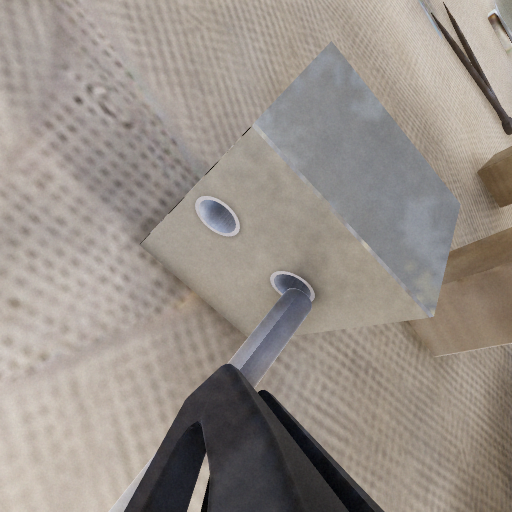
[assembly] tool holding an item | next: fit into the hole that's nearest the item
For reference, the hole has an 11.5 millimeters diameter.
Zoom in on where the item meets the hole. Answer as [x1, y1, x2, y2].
[220, 250, 380, 410]
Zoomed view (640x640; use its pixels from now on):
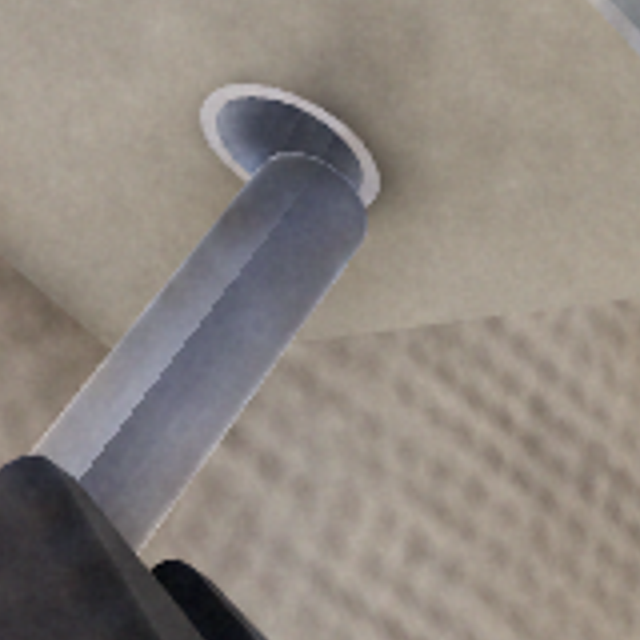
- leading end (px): [324, 187]
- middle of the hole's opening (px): [287, 151]
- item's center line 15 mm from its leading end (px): [204, 343]
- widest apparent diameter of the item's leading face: 124 px
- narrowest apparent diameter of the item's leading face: 60 px
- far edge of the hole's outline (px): [269, 187]
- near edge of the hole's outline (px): [307, 111]
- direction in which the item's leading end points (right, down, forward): [0.59, -0.64, 0.49]
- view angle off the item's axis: 61°
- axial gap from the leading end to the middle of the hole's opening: 1.0 mm
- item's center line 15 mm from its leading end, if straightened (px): [234, 360]
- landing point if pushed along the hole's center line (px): [329, 177]
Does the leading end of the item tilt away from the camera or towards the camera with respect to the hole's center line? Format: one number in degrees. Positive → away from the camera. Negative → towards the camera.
-1
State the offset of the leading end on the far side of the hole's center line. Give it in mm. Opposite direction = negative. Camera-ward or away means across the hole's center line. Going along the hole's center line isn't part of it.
0.4
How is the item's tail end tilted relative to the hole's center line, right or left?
left
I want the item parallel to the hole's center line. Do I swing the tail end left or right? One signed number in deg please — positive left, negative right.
-9
